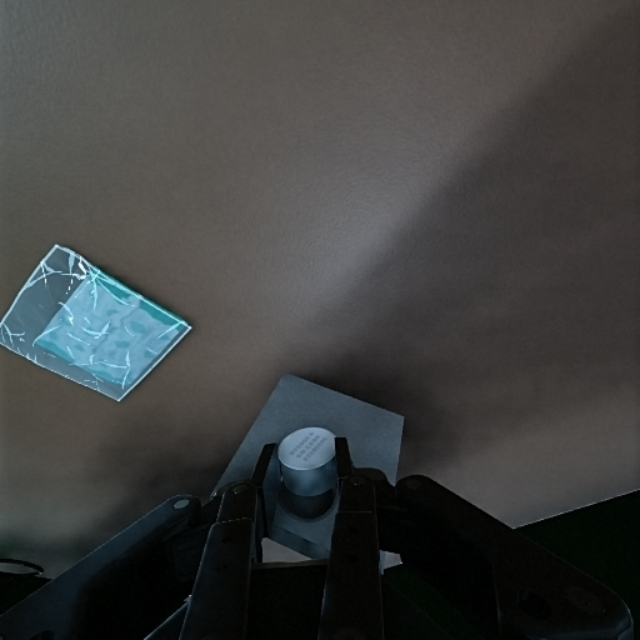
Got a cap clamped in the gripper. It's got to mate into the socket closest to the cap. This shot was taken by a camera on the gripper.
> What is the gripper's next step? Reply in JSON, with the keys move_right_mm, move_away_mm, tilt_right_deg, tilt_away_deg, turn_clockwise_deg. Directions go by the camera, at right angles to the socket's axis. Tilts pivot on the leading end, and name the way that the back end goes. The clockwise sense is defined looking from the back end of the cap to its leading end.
{"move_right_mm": 0.2, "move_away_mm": 0.1, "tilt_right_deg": 20, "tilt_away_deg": -17, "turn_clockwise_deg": 0}
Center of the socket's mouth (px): [308, 486]
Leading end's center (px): [312, 471]
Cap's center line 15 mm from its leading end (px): [308, 446]
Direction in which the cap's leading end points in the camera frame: [0.12, 0.95, 0.29]
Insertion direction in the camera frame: [-0.15, 0.78, 0.61]
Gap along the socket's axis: 17.6 mm
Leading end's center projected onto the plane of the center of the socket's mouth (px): [307, 487]
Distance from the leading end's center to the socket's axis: 0.2 mm
